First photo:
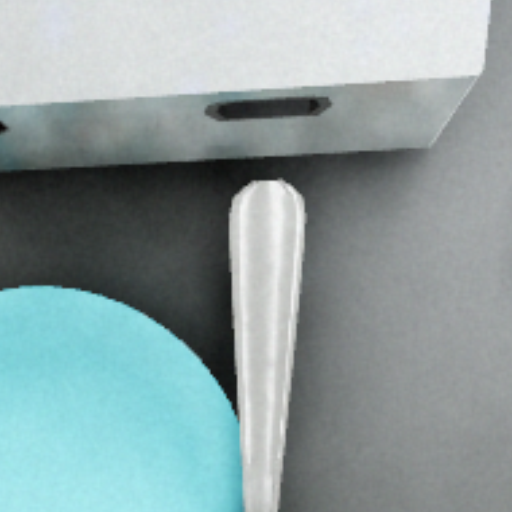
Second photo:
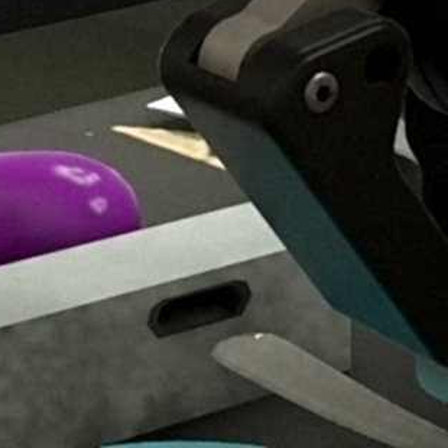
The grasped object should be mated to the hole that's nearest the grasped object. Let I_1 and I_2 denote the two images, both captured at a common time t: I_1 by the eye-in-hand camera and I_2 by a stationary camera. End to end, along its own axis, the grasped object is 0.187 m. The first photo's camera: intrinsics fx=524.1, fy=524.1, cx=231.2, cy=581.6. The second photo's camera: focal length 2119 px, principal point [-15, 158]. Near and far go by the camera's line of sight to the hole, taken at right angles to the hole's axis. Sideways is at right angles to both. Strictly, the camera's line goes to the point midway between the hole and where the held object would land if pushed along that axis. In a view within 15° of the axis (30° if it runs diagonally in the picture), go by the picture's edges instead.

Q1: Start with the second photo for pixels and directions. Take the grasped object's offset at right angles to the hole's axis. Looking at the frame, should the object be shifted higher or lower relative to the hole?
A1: Higher

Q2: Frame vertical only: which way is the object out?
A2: Toward the bottom

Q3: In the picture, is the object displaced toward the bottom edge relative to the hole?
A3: Yes

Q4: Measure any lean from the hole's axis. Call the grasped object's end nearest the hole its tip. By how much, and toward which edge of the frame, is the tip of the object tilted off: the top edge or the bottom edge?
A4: 2° toward the top edge

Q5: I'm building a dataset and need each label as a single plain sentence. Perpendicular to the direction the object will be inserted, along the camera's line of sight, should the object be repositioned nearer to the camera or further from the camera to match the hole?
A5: It should be repositioned nearer to the camera.

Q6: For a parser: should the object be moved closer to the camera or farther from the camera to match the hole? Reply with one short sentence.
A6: It should be moved closer to the camera.
